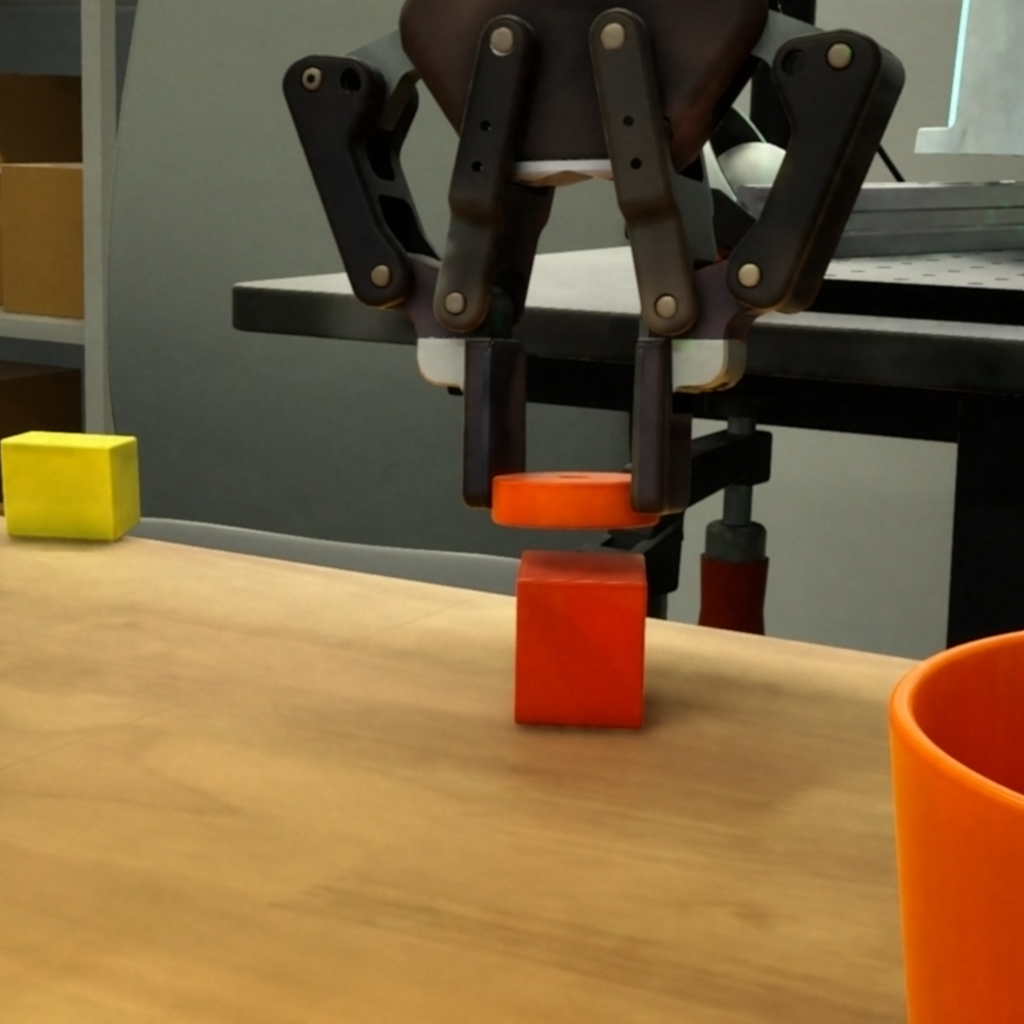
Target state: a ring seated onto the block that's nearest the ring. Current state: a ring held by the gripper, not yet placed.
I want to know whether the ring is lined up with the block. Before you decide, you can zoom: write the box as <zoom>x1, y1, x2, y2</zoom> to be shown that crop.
<zoom>430, 430, 660, 660</zoom>
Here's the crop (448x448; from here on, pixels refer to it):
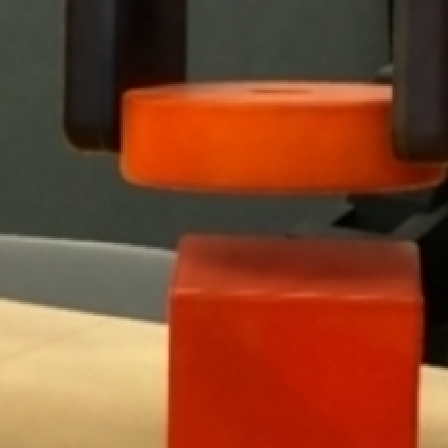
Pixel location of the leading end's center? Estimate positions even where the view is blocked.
(283, 179)
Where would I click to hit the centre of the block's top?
(297, 263)
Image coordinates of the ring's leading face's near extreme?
(282, 193)
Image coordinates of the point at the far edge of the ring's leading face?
(284, 166)
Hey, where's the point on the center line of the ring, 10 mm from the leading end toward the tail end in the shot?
(284, 92)
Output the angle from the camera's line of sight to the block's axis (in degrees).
78 degrees
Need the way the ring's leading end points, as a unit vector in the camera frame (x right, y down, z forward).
[-0.01, 1.00, 0.08]
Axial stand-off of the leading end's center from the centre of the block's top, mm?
9.3 mm
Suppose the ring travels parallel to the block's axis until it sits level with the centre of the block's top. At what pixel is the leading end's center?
(281, 259)
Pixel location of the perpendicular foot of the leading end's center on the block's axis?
(300, 182)
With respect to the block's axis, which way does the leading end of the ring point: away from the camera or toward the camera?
toward
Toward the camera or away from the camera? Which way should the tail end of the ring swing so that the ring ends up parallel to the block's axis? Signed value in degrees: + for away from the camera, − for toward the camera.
-6
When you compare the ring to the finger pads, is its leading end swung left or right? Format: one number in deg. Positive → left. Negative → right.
0
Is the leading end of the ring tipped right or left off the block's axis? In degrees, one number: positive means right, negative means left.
1
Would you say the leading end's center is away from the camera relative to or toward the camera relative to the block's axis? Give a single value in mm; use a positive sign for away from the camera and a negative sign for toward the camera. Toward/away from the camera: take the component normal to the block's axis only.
1.5
